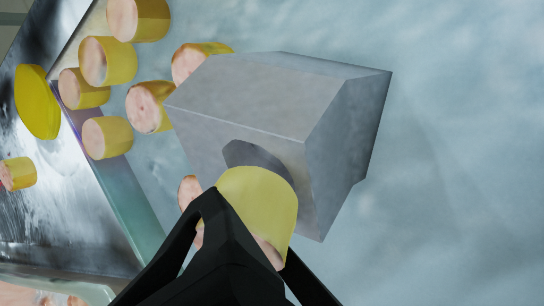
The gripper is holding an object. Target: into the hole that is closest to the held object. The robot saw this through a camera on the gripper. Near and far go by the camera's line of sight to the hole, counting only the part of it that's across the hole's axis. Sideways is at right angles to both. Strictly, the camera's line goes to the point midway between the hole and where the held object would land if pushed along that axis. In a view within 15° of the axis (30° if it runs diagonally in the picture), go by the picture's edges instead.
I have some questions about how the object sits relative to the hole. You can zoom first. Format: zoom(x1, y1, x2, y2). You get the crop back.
zoom(160, 80, 370, 290)
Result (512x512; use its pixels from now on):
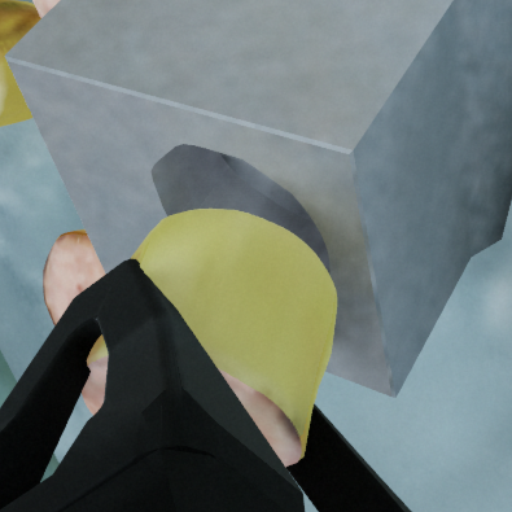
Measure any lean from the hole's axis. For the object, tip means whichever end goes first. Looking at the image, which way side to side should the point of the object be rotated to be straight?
Right
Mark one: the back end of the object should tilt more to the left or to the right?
left
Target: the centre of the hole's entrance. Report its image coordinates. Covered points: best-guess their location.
[241, 223]
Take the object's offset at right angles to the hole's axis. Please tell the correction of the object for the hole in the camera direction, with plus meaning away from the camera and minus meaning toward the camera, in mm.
+6.5 mm
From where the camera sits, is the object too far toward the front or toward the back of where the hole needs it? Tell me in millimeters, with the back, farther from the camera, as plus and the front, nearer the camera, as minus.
-6.5 mm
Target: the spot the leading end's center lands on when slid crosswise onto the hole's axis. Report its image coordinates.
[212, 264]
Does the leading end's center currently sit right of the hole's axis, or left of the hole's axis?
Right
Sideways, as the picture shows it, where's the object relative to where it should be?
Too far right
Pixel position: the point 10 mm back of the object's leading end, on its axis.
[228, 310]
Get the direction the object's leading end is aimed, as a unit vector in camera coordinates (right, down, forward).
[0.26, -0.72, 0.65]
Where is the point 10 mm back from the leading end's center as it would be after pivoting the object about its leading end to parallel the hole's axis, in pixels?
[214, 307]
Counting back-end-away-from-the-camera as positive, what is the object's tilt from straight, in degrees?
-9 degrees
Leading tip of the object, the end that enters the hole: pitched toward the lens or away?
Away
